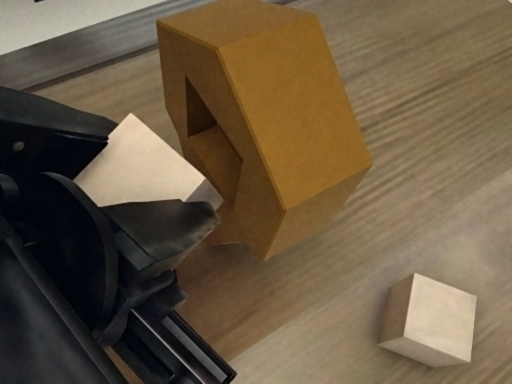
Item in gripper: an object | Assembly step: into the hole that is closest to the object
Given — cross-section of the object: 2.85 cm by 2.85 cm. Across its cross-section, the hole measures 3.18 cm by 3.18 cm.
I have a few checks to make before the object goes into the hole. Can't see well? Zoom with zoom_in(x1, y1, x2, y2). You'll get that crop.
zoom_in(50, 10, 320, 280)
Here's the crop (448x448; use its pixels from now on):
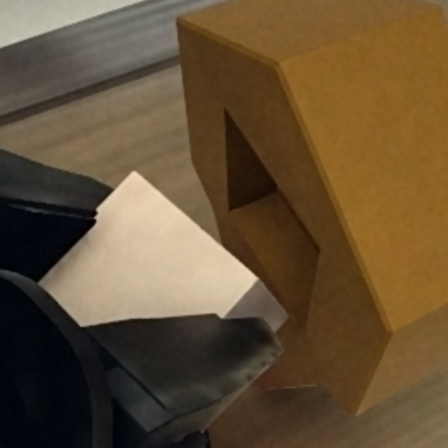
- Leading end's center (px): [218, 249]
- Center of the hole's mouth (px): [267, 227]
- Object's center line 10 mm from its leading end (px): [180, 290]
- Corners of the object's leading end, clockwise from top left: [133, 168], [259, 278], [290, 316], [187, 227]
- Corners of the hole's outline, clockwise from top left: [224, 106], [320, 248], [305, 333], [228, 212]
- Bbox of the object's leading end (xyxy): [133, 168, 290, 316]
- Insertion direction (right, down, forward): [0.84, -0.42, 0.33]
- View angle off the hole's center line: 73.5°
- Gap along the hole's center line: 0.0098 m
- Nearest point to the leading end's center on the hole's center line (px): [218, 249]

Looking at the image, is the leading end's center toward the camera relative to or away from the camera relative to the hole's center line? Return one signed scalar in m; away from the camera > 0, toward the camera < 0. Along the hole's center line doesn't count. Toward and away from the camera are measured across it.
0.0001

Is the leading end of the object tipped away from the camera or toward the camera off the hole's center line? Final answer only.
Toward

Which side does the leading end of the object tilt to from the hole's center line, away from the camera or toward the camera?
Toward

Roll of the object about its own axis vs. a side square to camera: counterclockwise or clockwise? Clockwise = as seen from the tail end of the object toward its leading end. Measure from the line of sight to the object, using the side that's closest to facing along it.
Counterclockwise

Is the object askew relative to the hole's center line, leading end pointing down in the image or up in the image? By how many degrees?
23.1° up

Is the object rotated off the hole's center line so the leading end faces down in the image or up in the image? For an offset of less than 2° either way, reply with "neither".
Up

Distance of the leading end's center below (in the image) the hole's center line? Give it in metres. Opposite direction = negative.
0.0000
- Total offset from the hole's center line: 0.0001 m
